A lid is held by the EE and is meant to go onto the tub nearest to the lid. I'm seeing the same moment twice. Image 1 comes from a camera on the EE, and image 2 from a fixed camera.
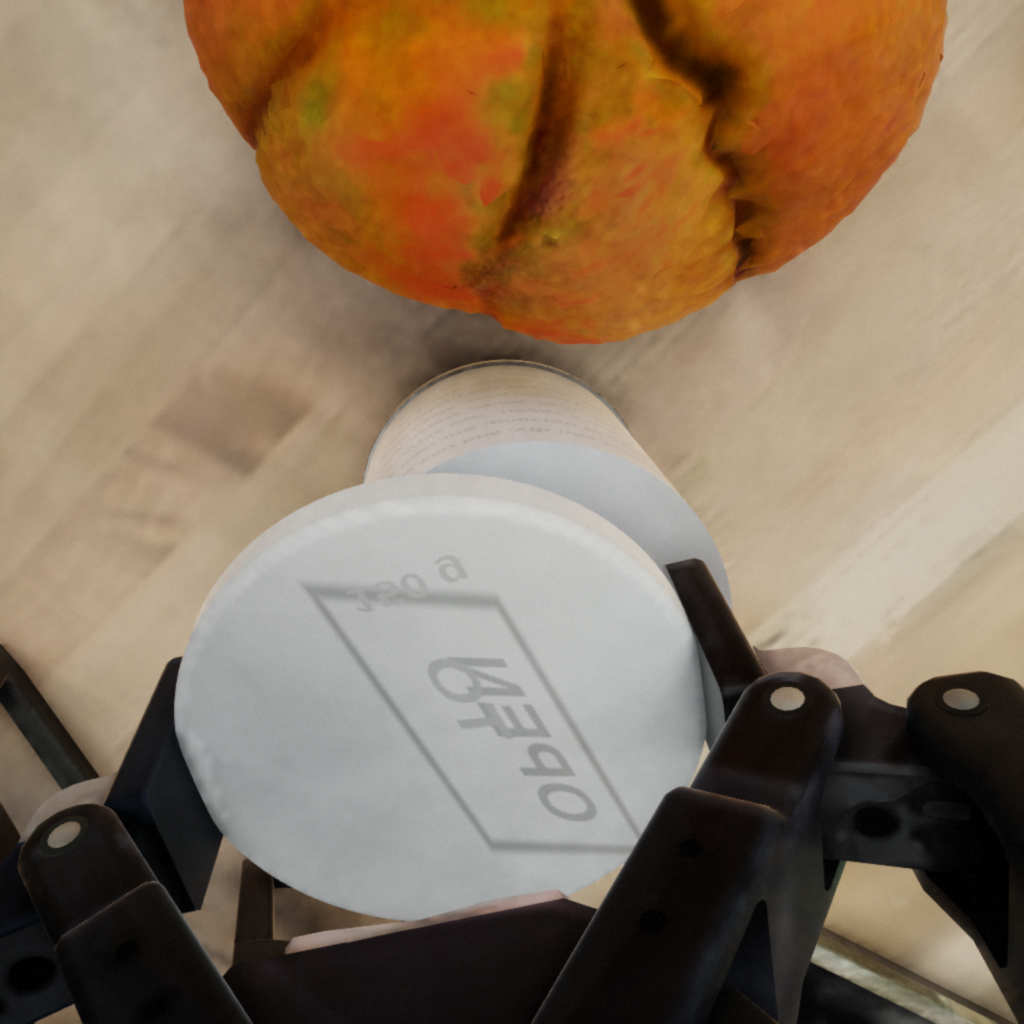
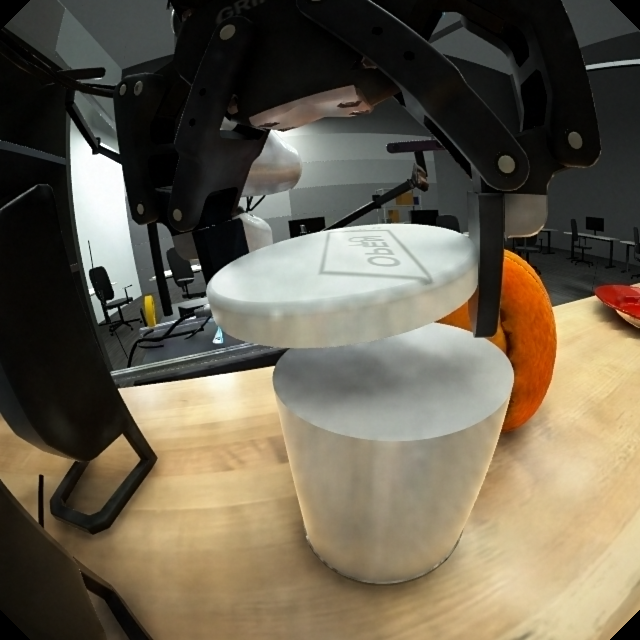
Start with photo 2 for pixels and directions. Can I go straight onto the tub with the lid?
Not yet. Swing the lid's tail end 4° right and 8° away from the camera, pivoting on its leading end. Move the lid 14.3 mm right and 7.1 mm towards the camera. Then slide it straight on.
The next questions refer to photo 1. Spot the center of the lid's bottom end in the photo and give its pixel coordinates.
(445, 702)
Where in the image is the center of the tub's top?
(534, 636)
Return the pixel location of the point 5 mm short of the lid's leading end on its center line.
(445, 723)
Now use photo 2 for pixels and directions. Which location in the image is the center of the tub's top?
(393, 359)
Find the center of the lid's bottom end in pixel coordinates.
(342, 277)
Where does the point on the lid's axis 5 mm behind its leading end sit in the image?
(339, 261)
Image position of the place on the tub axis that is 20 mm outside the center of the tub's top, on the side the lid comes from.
(392, 295)
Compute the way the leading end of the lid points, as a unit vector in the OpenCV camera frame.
[0.18, 0.88, 0.43]
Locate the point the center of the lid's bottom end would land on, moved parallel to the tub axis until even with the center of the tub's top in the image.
(347, 351)
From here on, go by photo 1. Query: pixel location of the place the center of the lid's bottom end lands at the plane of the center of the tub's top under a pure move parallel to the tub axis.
(446, 635)
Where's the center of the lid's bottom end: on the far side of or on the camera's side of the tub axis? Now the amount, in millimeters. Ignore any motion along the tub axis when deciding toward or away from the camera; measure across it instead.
1.9 mm to the camera's side
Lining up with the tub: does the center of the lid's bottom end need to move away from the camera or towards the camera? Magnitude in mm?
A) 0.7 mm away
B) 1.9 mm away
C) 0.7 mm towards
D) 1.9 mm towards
B
